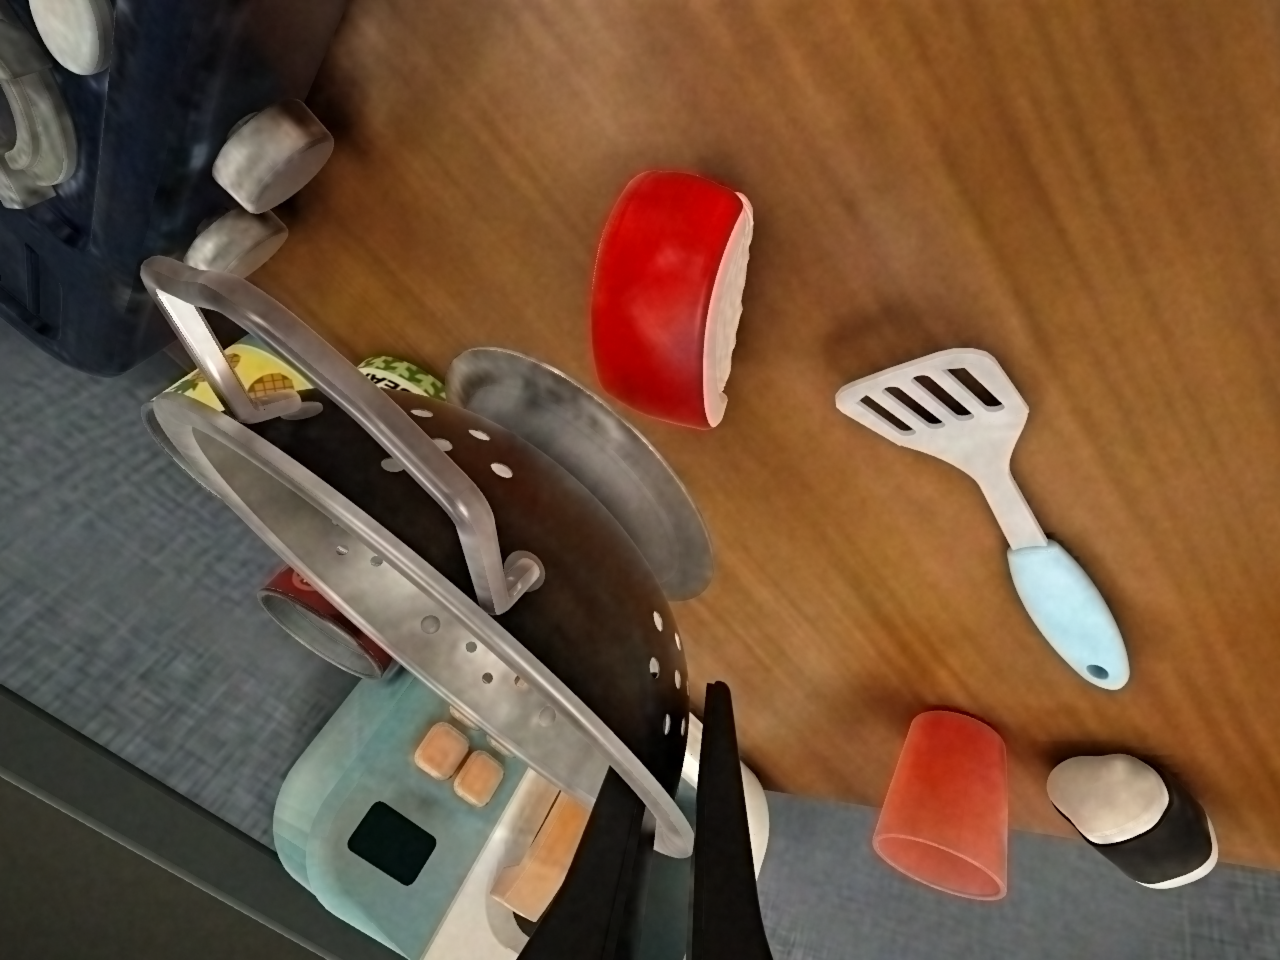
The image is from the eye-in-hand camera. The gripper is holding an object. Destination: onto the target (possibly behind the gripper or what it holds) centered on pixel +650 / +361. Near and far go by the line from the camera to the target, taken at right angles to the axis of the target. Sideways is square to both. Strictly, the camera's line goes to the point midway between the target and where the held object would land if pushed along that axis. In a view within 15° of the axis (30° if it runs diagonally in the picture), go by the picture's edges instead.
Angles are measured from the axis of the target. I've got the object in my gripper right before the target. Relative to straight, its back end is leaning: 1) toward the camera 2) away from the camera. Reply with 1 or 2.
2

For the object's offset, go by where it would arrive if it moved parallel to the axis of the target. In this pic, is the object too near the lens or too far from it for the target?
Too far

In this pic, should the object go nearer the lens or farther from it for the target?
Nearer

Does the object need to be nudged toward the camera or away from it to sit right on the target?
Toward it

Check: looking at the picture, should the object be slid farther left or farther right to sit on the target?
Farther left

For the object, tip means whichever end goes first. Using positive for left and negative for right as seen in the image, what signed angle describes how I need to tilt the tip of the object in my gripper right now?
6°
